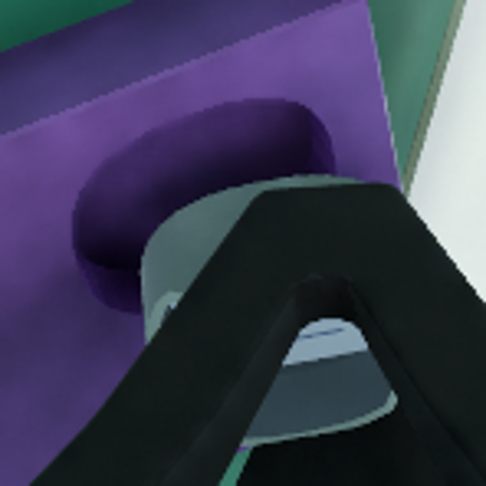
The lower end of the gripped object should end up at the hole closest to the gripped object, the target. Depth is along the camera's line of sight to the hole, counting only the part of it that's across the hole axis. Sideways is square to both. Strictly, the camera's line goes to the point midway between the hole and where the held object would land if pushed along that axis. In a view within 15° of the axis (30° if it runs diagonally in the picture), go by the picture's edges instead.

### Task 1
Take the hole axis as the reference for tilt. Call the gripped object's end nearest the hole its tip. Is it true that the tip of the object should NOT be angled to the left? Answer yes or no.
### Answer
no
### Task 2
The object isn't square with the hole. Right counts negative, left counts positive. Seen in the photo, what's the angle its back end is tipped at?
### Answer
14°
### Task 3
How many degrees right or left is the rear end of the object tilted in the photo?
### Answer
14° left.
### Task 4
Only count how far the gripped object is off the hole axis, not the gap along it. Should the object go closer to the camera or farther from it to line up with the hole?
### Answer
Closer
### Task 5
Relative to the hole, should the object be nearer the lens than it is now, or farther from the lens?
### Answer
Nearer
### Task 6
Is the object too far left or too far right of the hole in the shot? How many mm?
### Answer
Right, 3.5 mm
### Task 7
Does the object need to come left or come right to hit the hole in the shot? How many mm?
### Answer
Left, 3.5 mm
